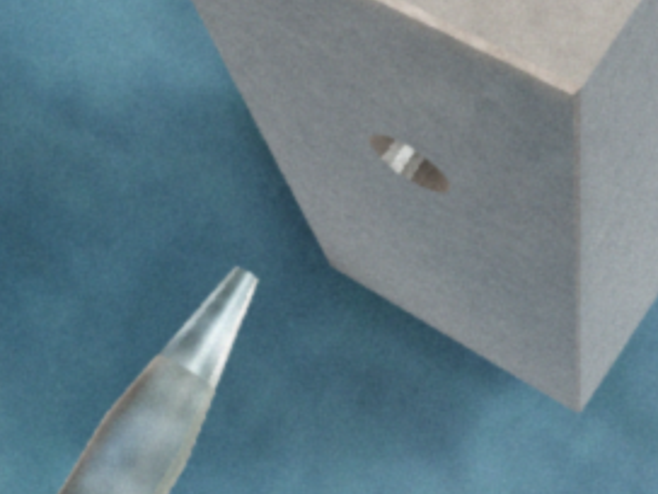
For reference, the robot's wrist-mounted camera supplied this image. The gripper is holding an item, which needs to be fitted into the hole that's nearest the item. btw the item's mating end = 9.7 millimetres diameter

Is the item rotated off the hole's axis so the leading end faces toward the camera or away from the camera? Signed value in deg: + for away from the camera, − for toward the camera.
4
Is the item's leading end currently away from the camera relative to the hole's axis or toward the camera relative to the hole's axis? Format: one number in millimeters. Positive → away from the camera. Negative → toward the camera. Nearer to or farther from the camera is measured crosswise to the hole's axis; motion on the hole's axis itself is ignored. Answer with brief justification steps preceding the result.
Leading end at (246, 274), hole at (409, 163)
Gap along the axis ≈ 21.1 mm
Pushed straight in, it lands at (356, 117)
Its miss has a component of 8.0 px toward the camera
Scale that way ≈ 2.64 px/mm
Offset = 8.0 / 2.64 = 3.0 mm
So: -3.0
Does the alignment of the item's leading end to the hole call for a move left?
no
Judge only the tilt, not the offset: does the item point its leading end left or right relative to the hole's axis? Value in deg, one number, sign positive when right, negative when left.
-4
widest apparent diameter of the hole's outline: 97 px
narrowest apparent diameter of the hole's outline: 28 px
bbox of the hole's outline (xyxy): [368, 134, 450, 192]
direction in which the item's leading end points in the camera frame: [0.51, -0.84, 0.19]
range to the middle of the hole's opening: 14.4 cm
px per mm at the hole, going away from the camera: 2.6
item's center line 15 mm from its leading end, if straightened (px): (165, 388)
